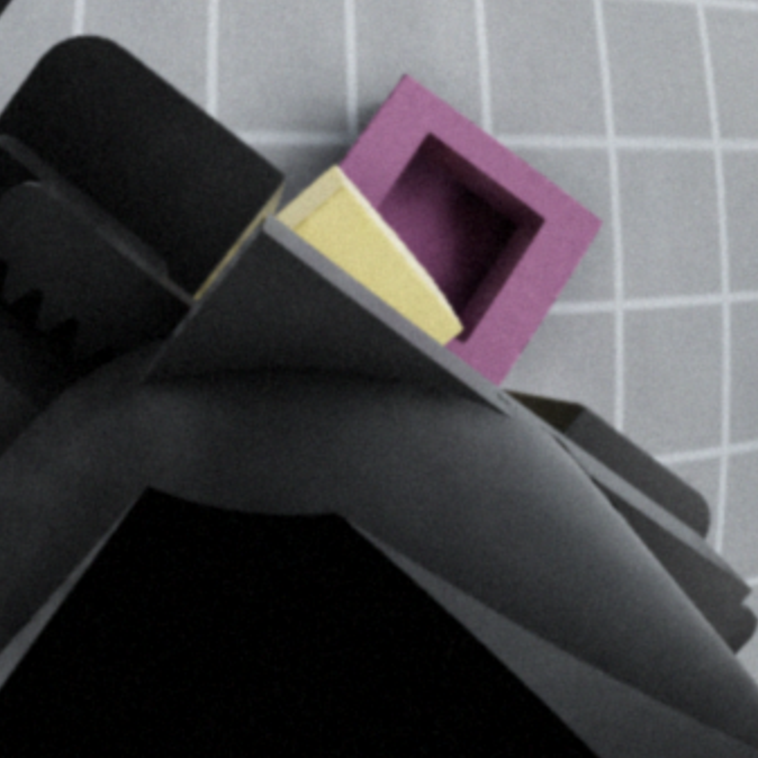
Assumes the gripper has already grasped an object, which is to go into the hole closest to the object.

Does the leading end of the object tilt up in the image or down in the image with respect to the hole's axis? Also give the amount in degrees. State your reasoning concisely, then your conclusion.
Leading end at [325, 273]
10 mm back along its center line: [326, 286]
If it were straight, that would be at [329, 272]
The difference has a component of 13.6 px down in the image
At about 4.82 px/mm, that's 13.6 / 4.82 = 2.8 mm
Its rear end leans asin(2.8 / 10) = 16° that way, so its leading end points up in the image
Answer: 16 deg up
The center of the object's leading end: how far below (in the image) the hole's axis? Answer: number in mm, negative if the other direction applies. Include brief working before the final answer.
Leading end at [325, 273], hole at [447, 237]
Gap along the axis ≈ 9.4 mm
Pushed straight in, it lands at [321, 274]
Its miss has a component of 35.5 px down in the image
Scale that way ≈ 4.27 px/mm
Offset = 35.5 / 4.27 = 8.3 mm
Answer: 8.3
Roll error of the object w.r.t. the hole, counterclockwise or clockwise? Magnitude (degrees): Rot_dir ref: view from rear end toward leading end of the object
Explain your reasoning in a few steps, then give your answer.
Across its leading end, its midline runs from [265, 321] to [386, 223]
Matched to the hole, that would run from [278, 333] to [373, 211]
So it's rolled about 13° clockwise
Answer: 13 deg clockwise
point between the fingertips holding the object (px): [294, 341]
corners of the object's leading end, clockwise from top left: [214, 264], [335, 163], [435, 281], [314, 376]
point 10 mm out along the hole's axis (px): [458, 234]
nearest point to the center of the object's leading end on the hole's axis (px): [457, 235]
